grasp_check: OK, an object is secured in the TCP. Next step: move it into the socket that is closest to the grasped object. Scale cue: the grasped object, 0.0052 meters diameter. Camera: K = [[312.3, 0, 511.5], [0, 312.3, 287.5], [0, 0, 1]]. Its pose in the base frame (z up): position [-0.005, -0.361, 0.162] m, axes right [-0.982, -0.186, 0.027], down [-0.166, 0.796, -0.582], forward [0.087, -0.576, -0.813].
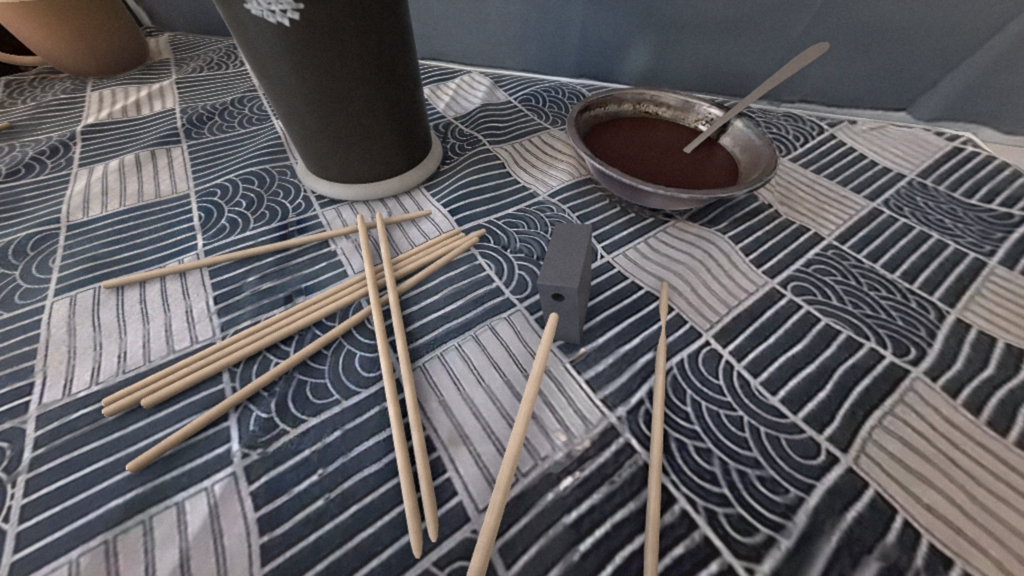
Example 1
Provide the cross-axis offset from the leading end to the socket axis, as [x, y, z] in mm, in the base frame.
[0.5, -0.1, 0.2]
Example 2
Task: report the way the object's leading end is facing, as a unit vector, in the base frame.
[-0.14, -0.99, 0.03]
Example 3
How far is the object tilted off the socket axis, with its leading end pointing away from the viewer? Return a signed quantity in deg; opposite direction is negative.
-2
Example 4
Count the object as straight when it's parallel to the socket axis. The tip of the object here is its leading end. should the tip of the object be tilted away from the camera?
yes
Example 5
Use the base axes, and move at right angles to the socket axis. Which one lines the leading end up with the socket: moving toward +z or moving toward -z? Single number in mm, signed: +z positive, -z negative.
0.2
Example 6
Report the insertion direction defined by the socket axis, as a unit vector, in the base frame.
[-0.11, -0.99, 0.00]
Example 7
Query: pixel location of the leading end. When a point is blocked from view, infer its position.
[554, 314]
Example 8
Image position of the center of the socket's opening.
[558, 297]
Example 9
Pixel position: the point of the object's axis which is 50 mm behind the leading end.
[520, 428]
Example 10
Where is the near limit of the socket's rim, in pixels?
[559, 293]
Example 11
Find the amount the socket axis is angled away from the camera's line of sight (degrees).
55°
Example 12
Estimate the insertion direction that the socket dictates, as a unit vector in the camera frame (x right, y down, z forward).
[0.29, -0.77, 0.56]
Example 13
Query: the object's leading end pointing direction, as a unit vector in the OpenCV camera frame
[0.32, -0.78, 0.53]
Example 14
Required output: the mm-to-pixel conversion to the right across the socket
2.2
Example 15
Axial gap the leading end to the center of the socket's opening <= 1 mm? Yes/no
No
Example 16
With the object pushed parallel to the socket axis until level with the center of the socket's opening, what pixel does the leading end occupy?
[559, 298]
